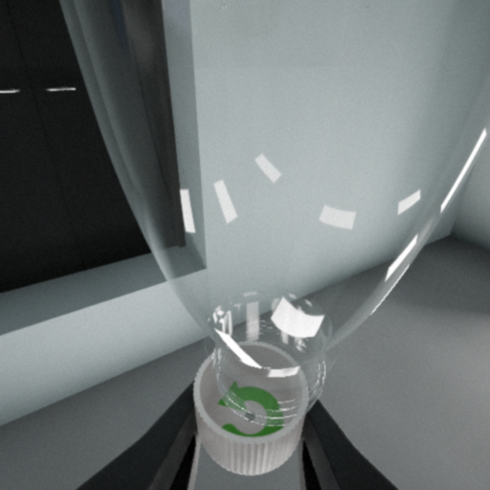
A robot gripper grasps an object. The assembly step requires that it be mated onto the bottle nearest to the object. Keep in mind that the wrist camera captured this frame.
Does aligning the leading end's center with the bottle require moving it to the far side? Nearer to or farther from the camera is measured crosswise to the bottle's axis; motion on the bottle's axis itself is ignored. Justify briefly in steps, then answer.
Leading end at [250, 384], bottle at [267, 378]
Gap along the axis ≈ 2.0 mm
Pushed straight on, it lands at [251, 380]
Its miss has a component of 2.9 px to the near side
Scale that way ≈ 3.14 px/mm
Offset = 2.9 / 3.14 = 0.9 mm
=> yes

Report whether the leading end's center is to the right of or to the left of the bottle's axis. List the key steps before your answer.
Leading end at [250, 384], bottle at [267, 378]
Gap along the axis ≈ 2.0 mm
Pushed straight on, it lands at [251, 380]
Its miss has a component of 16.5 px left
Scale that way ≈ 3.67 px/mm
Offset = 16.5 / 3.67 = 4.5 mm
=> left

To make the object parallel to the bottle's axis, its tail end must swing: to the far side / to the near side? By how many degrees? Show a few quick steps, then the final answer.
Leading end at [250, 384]
10 mm back along its center line: [250, 406]
If it were straight, that would be at [250, 407]
The difference has a component of 0.7 px to the far side
At about 3.2 px/mm, that's 0.7 / 3.2 = 0.2 mm
Its tail end leans asin(0.2 / 10) = 1° that way, so its leading end points to the near side
=> near side, 1 deg
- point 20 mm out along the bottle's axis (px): [265, 421]
